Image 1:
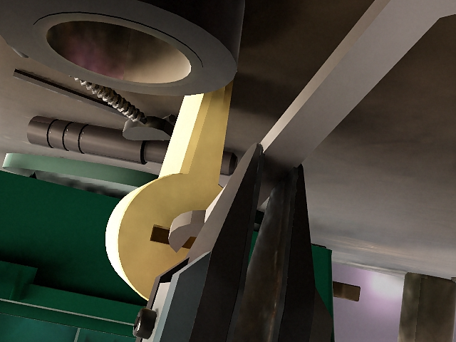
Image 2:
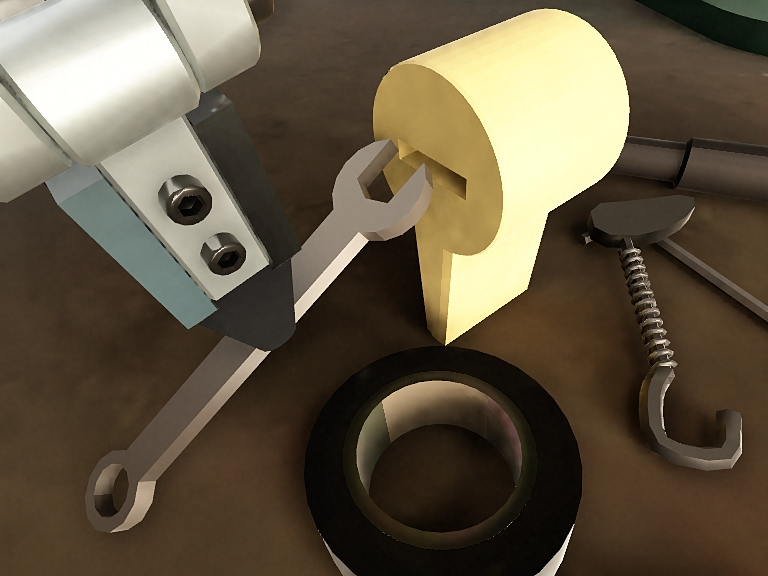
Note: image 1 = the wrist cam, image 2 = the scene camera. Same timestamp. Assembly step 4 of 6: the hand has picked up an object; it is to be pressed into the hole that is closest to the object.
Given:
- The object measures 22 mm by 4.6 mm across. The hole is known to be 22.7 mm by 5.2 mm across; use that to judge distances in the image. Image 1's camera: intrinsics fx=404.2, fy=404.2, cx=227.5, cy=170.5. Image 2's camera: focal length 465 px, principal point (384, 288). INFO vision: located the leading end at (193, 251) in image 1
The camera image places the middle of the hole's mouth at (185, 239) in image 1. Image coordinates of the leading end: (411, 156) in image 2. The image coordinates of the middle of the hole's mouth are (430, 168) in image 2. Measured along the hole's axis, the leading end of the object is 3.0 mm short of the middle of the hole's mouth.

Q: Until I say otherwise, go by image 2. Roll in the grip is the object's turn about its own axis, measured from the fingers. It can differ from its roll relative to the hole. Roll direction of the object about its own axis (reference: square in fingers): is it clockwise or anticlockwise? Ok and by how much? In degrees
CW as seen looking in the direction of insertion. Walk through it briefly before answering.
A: Across its leading end, its midline runs from (390, 141) to (433, 171)
Square in the fingers, that would run from (389, 141) to (434, 172)
So it's rolled about 1° anticlockwise
=> Anticlockwise, 1 deg

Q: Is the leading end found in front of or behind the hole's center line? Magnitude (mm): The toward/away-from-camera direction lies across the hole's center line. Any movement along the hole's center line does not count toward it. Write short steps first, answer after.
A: Image 2: leading end at (411, 156), hole at (430, 168)
Image 1: leading end at (193, 251), hole at (185, 239)
Let g be the gap along the axis, d the offset away from image 2's camera, and s the offset downward in image 2
s ≈ -4.1 mm
In image 2 it looks 2.6 mm out along the axis: 0.85 g + 0.53 d + 0.01 s = 2.6
In image 1 it looks 3.1 mm out along the axis: 0.27 g + 0.8 d - 0.53 s = 3.1
Solving: g = 3.0 mm, d = 0.1 mm
=> Behind, 0.1 mm

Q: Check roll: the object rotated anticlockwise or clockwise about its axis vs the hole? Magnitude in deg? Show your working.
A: Across its leading end, its midline runs from (390, 141) to (433, 171)
Matched to the hole, that would run from (391, 143) to (432, 169)
So it's rolled about 6° clockwise
=> Clockwise, 6 deg

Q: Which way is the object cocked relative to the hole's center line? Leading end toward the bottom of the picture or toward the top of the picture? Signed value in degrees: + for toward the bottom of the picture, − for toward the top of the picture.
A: -22

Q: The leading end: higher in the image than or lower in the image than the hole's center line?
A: Higher

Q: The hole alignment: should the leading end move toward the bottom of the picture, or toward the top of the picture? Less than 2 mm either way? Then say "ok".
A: Down

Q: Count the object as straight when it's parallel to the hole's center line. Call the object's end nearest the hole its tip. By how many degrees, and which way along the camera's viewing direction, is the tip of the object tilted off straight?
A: 20° toward the camera

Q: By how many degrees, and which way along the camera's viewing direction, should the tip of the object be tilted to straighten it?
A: 20° away from the camera
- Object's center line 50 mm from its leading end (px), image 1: (276, 157)
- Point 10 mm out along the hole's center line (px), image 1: (194, 240)
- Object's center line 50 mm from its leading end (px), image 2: (260, 328)
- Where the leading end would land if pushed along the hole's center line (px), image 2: (422, 150)
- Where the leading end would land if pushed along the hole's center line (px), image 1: (191, 251)

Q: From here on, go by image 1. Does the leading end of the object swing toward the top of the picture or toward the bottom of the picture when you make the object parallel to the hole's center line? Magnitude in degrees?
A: Up, 30 deg

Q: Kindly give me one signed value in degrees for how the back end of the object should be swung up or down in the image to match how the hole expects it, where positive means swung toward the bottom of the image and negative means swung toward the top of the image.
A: +30°
